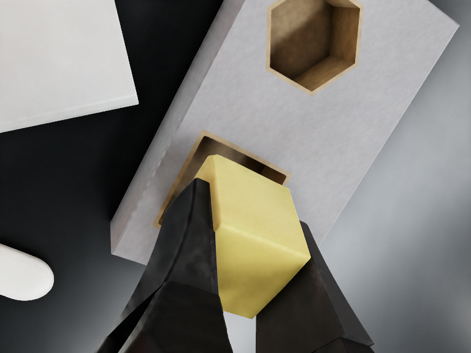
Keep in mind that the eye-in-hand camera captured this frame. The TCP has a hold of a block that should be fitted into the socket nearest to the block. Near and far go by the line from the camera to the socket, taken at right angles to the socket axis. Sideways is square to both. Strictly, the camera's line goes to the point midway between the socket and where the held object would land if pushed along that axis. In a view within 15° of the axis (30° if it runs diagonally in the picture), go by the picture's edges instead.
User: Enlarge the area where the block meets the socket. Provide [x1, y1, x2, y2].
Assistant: [70, 40, 340, 310]
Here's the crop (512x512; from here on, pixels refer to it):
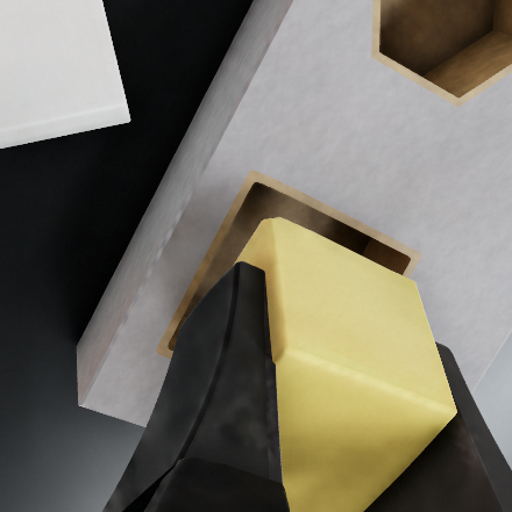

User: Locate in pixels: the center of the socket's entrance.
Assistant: [291, 303]

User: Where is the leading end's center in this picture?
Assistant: [298, 309]

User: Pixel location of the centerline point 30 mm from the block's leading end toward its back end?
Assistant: [316, 423]

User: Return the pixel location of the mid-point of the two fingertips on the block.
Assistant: [317, 335]

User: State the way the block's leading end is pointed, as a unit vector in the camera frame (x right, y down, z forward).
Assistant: [-0.12, -0.59, 0.80]

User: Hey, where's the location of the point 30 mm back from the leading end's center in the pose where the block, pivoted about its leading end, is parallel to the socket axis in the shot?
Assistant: [342, 385]

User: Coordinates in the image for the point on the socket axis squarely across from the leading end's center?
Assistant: [298, 314]

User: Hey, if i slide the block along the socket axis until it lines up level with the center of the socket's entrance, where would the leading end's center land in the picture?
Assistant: [291, 298]

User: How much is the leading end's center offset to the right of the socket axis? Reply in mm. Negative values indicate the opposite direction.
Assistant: 0

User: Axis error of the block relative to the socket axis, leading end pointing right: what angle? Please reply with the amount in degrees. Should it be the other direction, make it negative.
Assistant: 13

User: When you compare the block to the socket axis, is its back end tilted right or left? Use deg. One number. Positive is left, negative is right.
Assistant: 13

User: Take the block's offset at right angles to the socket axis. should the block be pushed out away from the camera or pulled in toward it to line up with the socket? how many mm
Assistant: pushed out away from the camera, 1 mm

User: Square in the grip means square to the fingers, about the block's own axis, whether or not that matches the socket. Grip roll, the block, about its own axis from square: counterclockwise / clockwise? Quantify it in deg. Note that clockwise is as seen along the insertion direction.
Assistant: counterclockwise, 1 deg

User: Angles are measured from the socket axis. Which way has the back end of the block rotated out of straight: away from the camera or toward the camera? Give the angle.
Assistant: Away from the camera, 10°

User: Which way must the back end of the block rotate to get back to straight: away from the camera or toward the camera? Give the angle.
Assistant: Toward the camera, 10°
